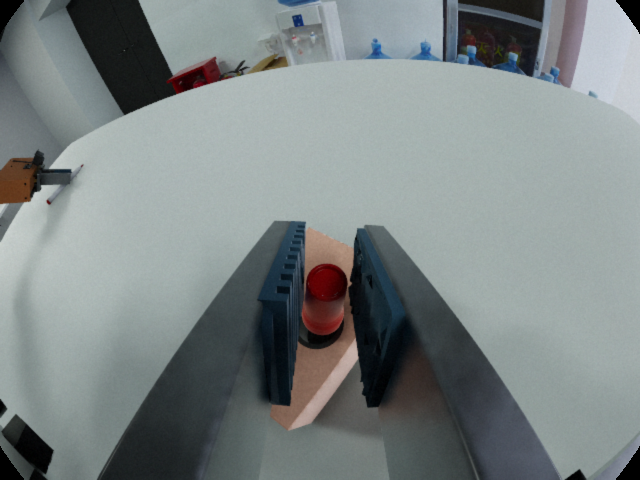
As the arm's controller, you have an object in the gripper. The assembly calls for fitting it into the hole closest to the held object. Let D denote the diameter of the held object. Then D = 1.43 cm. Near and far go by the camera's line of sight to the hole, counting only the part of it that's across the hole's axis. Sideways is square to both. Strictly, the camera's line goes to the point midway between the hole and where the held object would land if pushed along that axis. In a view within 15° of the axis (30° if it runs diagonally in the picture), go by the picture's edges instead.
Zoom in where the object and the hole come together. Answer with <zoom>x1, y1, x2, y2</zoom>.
<zoom>250, 240, 380, 370</zoom>
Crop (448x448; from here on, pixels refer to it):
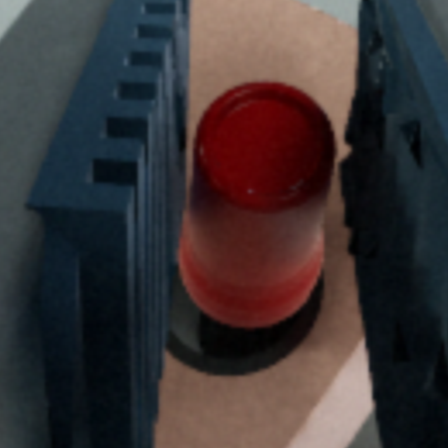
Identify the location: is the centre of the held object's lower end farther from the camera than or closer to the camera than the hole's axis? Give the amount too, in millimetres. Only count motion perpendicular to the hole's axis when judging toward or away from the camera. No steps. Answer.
0.5 mm farther
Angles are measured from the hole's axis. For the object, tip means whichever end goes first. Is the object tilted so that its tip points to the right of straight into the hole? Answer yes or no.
no
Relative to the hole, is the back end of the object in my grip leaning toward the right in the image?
Yes
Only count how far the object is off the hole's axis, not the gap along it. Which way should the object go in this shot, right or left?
It should go left.
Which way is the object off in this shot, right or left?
It's off to the right.
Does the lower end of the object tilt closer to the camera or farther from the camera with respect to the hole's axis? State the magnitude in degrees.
9° farther
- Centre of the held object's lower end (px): (249, 261)
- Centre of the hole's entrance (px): (232, 287)
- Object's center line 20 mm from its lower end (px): (258, 198)
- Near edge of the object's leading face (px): (284, 319)
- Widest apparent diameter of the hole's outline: 148 px
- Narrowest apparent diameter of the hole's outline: 137 px
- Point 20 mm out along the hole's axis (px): (186, 221)
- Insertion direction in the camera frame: [0.18, 0.56, 0.81]
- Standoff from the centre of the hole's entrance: 2.7 mm
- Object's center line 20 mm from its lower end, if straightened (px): (206, 187)
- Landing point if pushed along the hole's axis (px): (253, 269)
